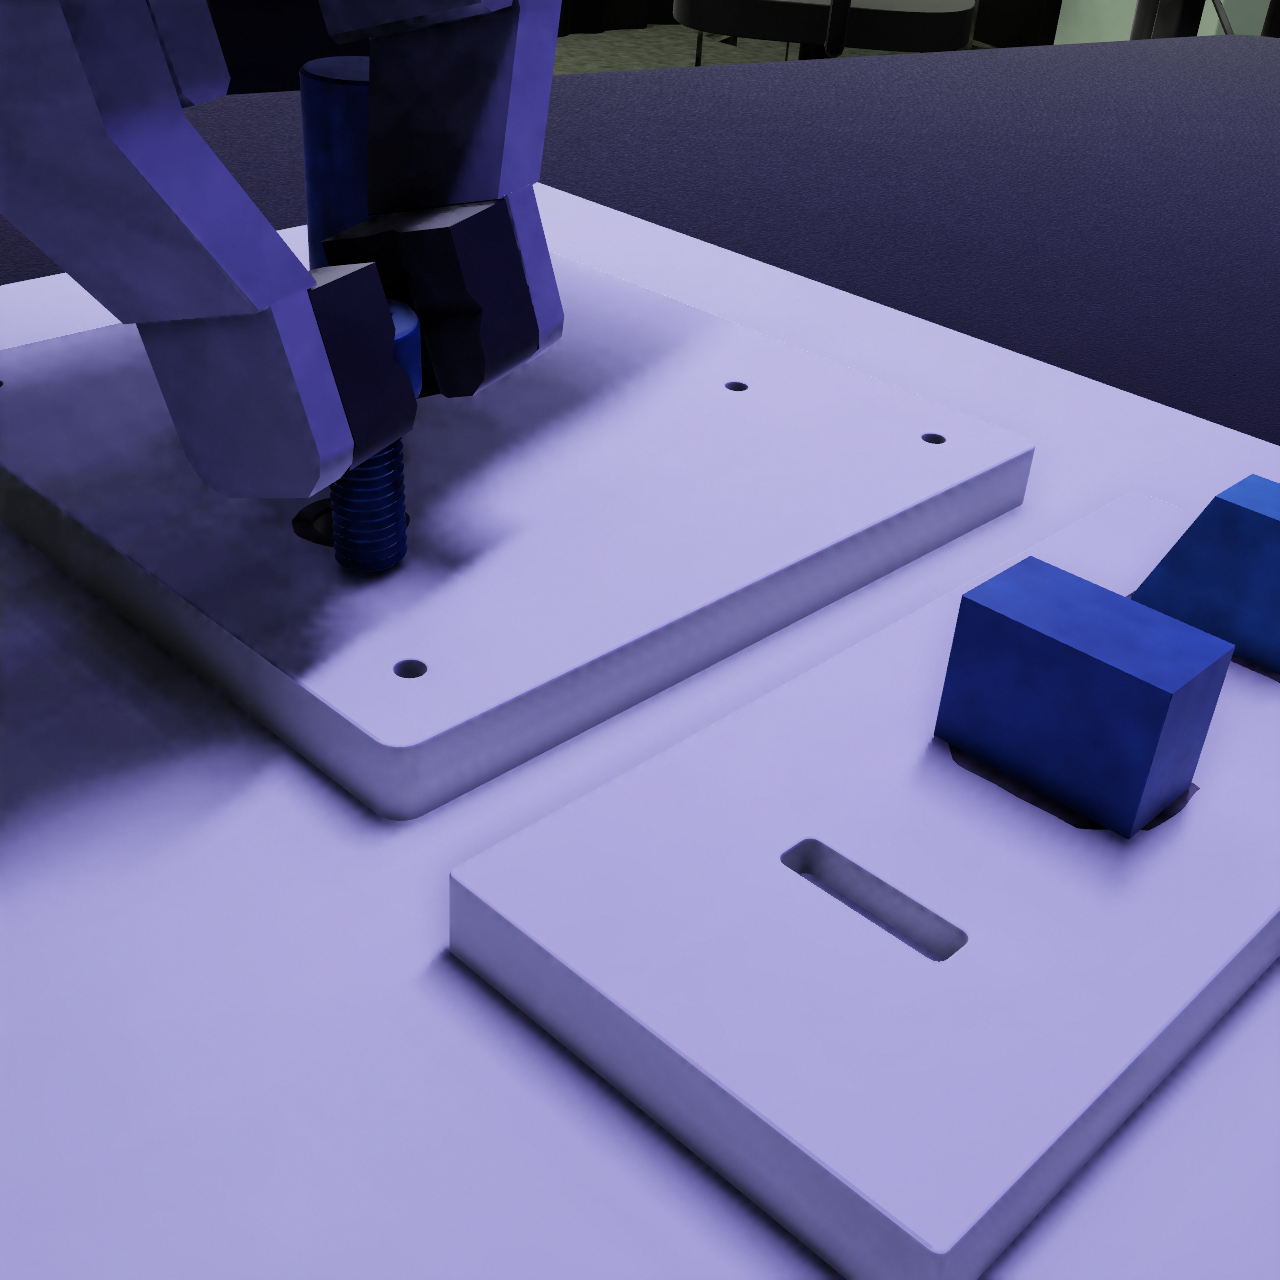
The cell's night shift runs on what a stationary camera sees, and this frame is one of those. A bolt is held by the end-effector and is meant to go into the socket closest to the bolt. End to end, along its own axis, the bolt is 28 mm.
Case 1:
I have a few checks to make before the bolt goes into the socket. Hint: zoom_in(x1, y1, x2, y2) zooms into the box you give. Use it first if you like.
zoom_in(250, 390, 490, 630)
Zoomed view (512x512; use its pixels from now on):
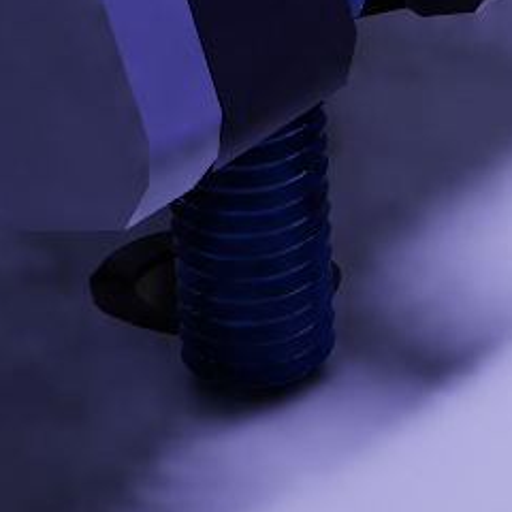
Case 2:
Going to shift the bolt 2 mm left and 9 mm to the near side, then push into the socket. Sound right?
No. That move goes the wrong way. Tilt the bolt's rear end 3 deg to the far side, pivoting on its leading end. Move the bolt 2 mm left and 9 mm to the far side. Then slide it straight in.
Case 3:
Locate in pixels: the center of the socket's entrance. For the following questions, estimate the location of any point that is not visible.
(215, 279)
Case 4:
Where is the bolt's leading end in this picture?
(258, 350)
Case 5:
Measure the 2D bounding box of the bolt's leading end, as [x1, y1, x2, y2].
[180, 310, 336, 392]
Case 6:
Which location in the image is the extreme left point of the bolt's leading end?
(180, 354)
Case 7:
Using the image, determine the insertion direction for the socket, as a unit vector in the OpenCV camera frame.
[-0.06, 0.85, 0.53]
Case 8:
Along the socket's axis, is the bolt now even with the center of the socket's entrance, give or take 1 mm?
yes
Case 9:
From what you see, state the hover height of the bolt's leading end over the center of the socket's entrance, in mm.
1
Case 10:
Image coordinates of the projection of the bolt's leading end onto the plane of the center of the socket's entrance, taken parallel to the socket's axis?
(259, 361)
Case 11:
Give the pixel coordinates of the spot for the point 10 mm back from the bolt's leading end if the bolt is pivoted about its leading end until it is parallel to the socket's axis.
(253, 177)
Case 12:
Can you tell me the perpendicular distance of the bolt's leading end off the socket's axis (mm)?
10
